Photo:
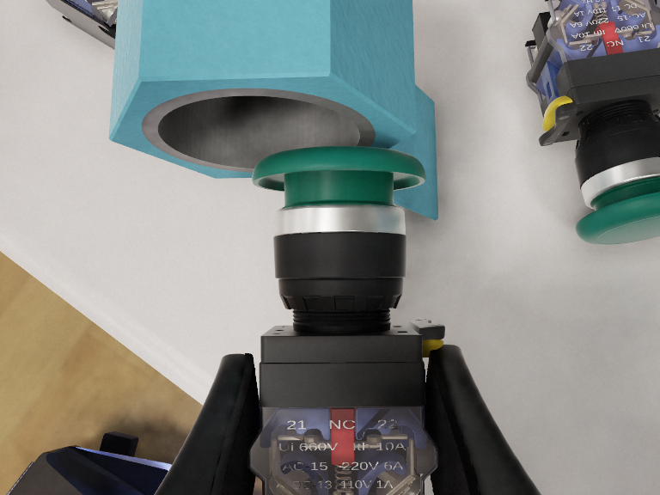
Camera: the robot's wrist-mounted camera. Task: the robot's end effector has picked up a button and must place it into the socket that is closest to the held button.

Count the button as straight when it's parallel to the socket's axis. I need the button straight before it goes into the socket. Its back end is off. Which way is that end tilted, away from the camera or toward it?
Away from the camera.
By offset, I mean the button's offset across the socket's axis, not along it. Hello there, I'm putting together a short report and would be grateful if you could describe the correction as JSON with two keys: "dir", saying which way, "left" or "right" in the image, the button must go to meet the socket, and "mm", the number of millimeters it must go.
{"dir": "left", "mm": 17.2}
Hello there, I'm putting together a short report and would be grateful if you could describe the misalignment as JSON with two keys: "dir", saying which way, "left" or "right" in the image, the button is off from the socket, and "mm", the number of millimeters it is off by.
{"dir": "right", "mm": 17.2}
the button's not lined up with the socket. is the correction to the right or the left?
to the left
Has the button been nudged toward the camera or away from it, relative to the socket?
Away from it
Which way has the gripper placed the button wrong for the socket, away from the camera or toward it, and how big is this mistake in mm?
Away from the camera, 1.7 mm.
